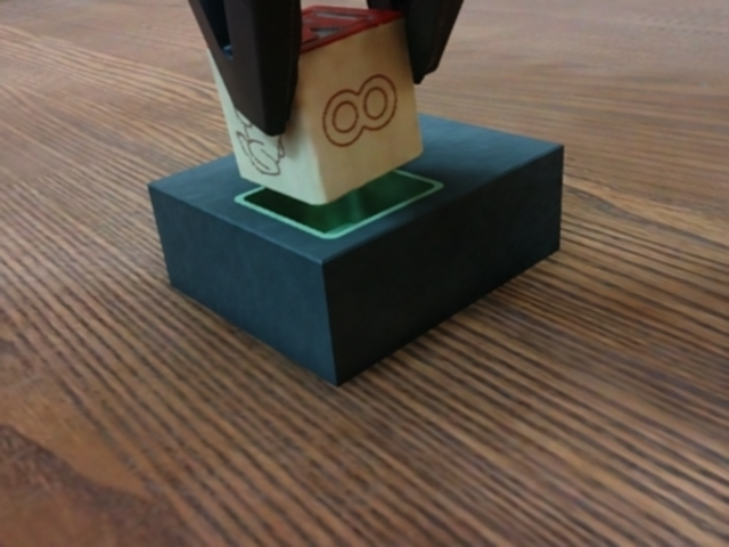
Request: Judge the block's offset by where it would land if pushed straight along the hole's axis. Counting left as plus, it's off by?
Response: 0.9 mm

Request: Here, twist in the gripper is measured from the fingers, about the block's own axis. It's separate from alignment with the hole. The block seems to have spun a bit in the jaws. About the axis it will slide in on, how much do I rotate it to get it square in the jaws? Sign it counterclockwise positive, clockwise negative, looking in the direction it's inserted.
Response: -11°

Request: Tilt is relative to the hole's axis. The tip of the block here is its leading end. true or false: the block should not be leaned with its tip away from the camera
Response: true

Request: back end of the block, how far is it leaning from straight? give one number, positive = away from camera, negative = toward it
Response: -2°

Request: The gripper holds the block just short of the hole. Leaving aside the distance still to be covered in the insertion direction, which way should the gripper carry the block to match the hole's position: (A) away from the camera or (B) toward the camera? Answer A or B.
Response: A

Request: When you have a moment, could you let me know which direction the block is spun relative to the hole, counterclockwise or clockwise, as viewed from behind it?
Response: Clockwise

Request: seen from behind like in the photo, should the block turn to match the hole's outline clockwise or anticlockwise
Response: anticlockwise

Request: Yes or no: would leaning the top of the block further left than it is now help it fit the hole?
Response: no

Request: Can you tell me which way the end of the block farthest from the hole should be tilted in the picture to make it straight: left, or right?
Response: Right

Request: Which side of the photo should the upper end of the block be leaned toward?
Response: The right.
